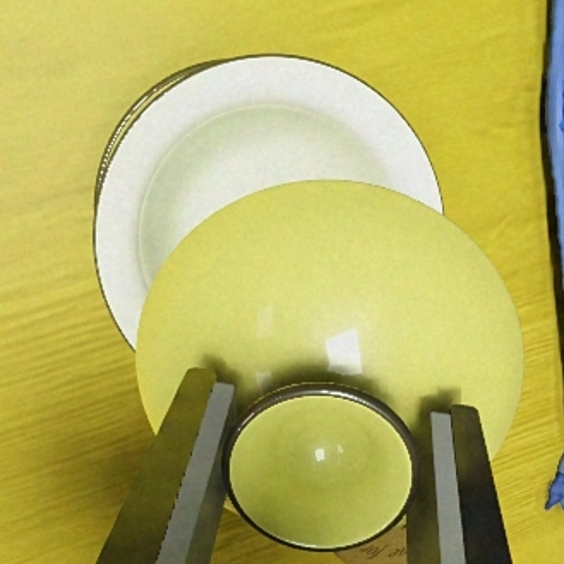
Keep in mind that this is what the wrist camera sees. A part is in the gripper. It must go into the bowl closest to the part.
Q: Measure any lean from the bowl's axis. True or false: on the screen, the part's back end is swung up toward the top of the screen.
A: True
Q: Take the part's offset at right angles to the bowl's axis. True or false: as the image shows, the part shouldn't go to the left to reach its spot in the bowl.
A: True
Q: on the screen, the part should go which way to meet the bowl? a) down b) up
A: b
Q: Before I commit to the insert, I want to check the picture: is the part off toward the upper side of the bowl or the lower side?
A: It's off toward the lower side in the picture.
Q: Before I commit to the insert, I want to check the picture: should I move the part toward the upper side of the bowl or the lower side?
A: Move it toward the upper side in the picture.
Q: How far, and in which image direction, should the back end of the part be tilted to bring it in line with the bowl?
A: 20° to the right
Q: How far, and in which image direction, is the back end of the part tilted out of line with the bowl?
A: 20° to the left
